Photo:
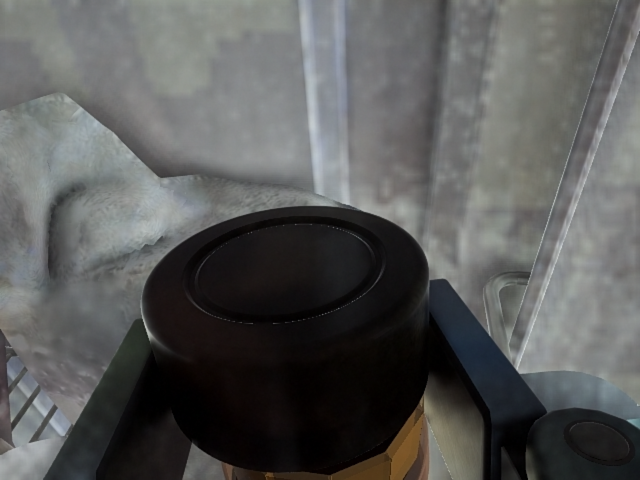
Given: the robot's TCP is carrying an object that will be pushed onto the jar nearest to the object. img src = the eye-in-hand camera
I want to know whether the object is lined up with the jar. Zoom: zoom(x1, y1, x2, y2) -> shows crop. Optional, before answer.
zoom(10, 90, 400, 480)
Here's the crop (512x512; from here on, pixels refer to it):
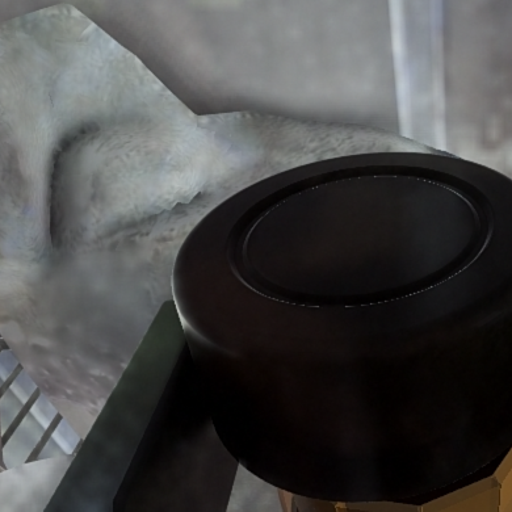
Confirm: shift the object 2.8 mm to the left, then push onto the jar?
Not yet. That move goes the wrong way. Tilt the object's top 12° toward the viewer, pivoting on its lower end. Shift the object 2.8 mm to the right. Then guide it straight on.
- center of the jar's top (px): [403, 373]
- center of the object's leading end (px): [379, 351]
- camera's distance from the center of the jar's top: 8.9 cm
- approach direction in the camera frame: [0.06, 0.76, 0.64]
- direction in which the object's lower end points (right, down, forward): [0.08, 0.88, 0.46]
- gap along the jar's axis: 5.6 mm
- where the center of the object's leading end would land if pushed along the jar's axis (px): [383, 376]
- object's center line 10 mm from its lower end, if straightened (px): [372, 302]
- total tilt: 12°
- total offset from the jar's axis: 2.8 mm
